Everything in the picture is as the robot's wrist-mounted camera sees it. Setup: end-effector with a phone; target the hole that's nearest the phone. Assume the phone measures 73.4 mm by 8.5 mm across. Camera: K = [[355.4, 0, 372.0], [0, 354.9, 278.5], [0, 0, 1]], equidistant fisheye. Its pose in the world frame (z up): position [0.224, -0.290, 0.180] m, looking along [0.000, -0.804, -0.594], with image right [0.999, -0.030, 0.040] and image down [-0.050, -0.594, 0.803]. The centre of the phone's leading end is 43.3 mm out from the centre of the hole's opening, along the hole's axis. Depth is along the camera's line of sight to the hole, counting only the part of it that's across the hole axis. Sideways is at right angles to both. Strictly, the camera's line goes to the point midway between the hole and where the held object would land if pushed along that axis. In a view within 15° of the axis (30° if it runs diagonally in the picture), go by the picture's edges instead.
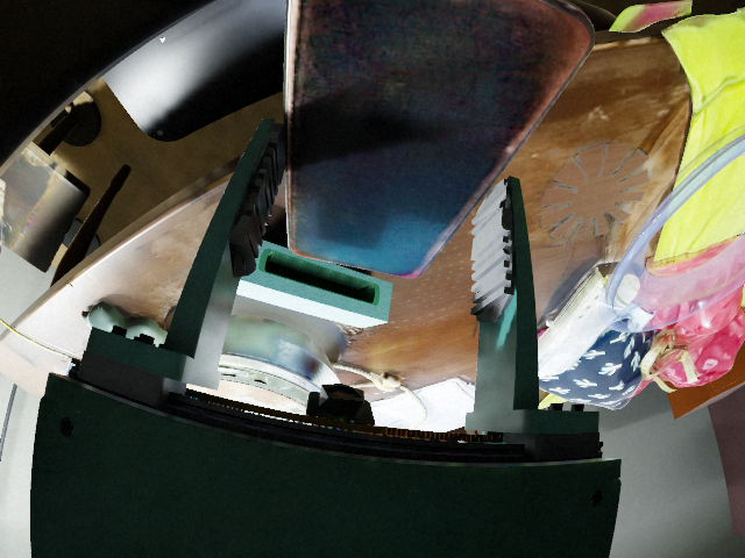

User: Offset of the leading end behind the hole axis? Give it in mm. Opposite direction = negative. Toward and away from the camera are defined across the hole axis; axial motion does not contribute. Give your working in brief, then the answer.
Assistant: Leading end at [354, 261], hole at [323, 278]
Gap along the axis ≈ 43.3 mm
Pushed straight in, it lands at [324, 279]
Its miss has a component of 0.2 px away from the viewer
Scale that way ≈ 1.37 px/mm
Offset = 0.2 / 1.37 = 0.1 mm
=> 0.1
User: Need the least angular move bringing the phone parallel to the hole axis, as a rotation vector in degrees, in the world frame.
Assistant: [7, 4, -19]
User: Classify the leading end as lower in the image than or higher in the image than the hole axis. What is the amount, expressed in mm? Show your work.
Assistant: Leading end at [354, 261], hole at [323, 278]
Gap along the axis ≈ 43.3 mm
Pushed straight in, it lands at [324, 279]
Its miss has a component of 0.9 px toward the bottom of the picture
Scale that way ≈ 1.53 px/mm
Offset = 0.9 / 1.53 = 0.6 mm
=> 0.6 mm lower
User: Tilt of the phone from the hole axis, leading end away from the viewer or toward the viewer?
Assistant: Away
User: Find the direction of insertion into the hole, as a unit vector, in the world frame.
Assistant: [-0.52, -0.79, -0.34]
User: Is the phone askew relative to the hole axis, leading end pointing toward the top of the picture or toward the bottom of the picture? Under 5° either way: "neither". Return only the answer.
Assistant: Down
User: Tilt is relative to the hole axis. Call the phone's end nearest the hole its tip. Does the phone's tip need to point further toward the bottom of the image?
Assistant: No
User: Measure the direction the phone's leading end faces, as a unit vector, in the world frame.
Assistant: [-0.20, -0.95, -0.25]
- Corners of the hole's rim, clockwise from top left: [269, 249], [376, 284], [373, 303], [263, 270]
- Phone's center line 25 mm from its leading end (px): [361, 240]
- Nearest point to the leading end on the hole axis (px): [353, 261]
